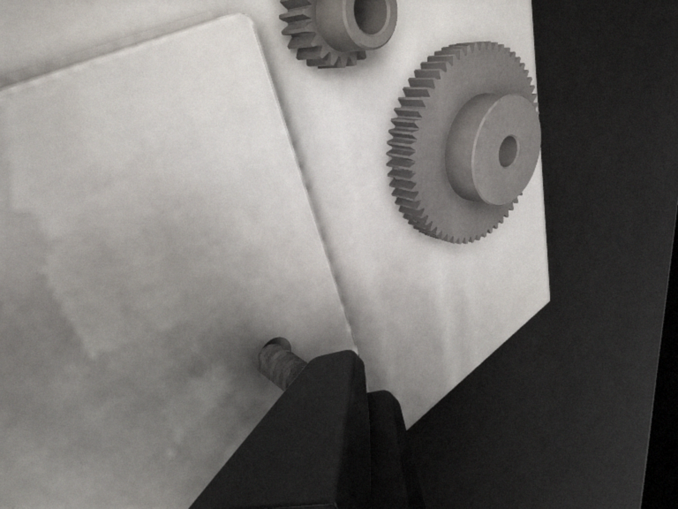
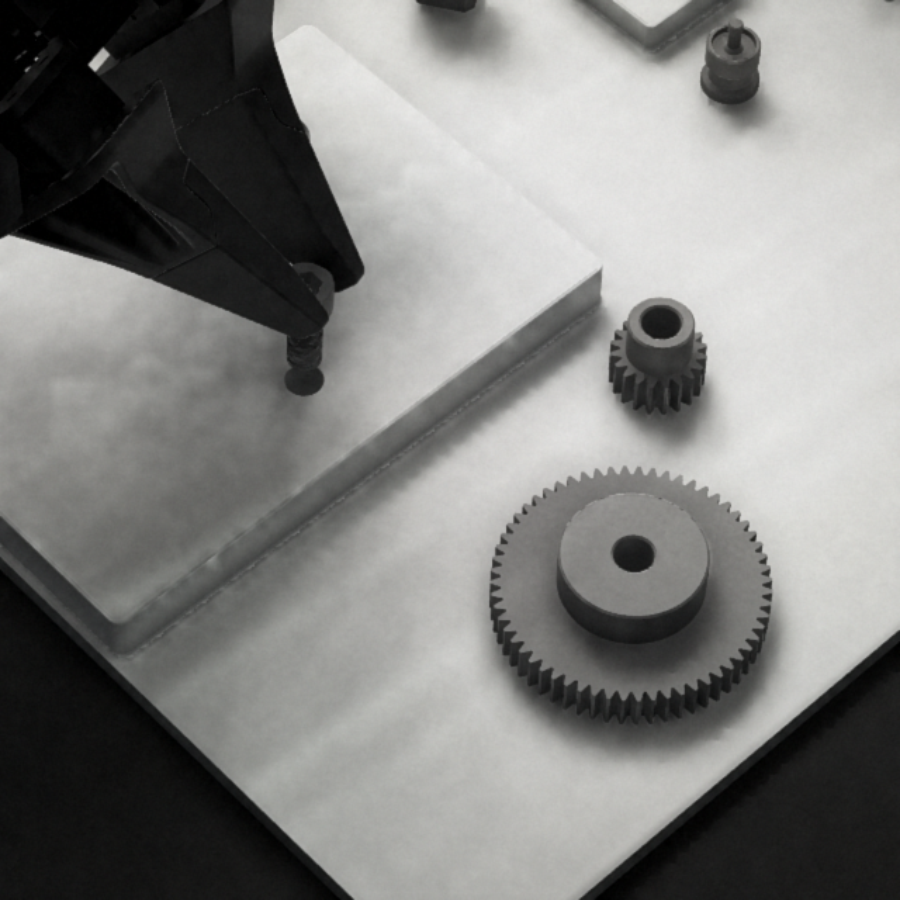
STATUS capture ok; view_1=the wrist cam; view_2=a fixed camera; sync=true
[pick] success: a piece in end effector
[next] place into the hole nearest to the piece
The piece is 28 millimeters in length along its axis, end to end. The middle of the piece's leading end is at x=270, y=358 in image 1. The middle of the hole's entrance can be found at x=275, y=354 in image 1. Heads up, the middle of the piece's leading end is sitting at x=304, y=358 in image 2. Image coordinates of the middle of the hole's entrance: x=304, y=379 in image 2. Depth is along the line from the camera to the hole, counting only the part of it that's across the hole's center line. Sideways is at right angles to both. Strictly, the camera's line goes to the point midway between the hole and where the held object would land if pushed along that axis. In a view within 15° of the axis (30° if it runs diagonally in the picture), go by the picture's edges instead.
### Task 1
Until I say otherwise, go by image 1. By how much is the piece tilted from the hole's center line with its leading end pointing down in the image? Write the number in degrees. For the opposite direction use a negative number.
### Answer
+3
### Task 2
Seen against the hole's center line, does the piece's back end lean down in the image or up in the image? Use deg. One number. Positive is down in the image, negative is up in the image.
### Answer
-3
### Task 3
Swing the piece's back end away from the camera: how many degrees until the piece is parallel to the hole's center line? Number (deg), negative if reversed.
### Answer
-1
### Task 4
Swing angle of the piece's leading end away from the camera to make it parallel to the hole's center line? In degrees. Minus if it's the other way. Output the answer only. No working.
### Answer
+1
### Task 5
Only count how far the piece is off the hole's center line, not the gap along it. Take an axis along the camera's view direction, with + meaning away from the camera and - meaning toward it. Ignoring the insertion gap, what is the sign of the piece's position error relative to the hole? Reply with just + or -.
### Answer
-
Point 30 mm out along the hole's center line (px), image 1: x=348, y=414
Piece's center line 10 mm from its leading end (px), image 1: x=293, y=375
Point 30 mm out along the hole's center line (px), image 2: x=301, y=298
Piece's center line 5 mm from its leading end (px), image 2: x=304, y=345
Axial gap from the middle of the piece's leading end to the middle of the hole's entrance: 3.3 mm
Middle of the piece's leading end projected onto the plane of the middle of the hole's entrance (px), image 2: x=304, y=366
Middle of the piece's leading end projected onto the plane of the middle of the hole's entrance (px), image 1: x=263, y=352
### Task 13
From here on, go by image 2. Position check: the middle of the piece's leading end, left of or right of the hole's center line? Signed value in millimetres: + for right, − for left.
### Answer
+0.2
